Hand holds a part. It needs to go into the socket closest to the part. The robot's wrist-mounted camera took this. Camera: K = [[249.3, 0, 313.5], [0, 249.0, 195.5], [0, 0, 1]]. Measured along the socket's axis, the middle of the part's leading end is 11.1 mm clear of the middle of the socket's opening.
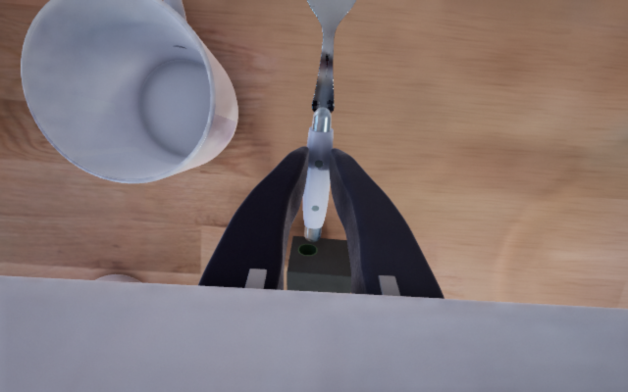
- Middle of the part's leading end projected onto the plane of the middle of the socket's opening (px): (311, 250)
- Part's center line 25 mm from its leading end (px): (314, 216)
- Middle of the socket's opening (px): (307, 249)
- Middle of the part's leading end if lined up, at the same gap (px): (308, 240)
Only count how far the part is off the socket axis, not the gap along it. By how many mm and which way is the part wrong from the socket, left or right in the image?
3 mm right
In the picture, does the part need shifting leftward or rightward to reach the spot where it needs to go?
It needs shifting leftward.
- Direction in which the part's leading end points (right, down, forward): [-0.06, 0.79, 0.60]
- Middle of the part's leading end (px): (312, 240)
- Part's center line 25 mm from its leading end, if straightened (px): (314, 216)
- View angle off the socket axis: 41°
